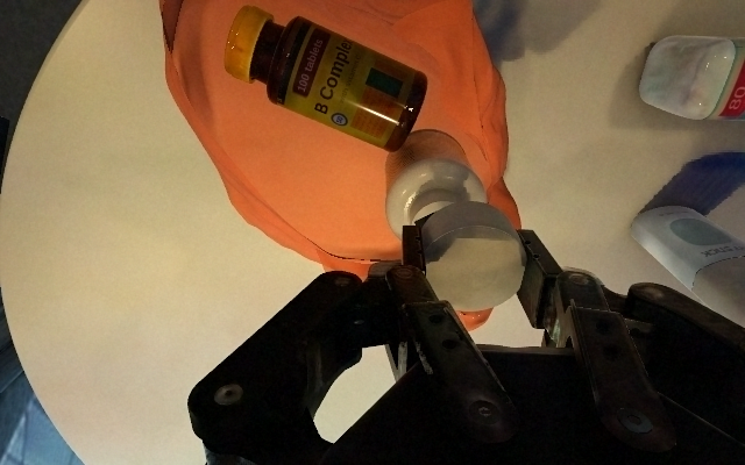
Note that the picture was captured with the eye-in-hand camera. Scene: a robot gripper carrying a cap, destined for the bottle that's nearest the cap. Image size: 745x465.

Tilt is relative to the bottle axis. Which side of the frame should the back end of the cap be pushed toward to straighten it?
Right

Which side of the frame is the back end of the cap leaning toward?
Left

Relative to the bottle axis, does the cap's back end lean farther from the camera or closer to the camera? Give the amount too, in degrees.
Farther, 4°

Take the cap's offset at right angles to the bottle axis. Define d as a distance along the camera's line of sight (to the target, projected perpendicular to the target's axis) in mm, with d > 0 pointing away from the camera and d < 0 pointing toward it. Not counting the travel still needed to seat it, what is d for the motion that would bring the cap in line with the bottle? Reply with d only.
13.9

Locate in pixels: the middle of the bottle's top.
(441, 229)

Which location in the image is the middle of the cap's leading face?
(466, 243)

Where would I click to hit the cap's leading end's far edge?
(476, 278)

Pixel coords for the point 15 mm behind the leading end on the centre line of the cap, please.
(471, 265)

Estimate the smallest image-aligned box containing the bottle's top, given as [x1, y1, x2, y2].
[410, 201, 472, 255]

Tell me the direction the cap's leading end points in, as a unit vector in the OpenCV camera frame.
[0.06, -0.54, 0.84]

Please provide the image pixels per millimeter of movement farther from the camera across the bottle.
1.7

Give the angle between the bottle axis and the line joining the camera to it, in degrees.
29°

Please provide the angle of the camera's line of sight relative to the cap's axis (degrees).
35°

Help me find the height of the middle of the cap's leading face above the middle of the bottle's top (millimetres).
42.2 mm

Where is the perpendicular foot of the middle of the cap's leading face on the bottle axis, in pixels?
(454, 276)

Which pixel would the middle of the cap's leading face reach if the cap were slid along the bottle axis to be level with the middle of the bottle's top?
(450, 200)
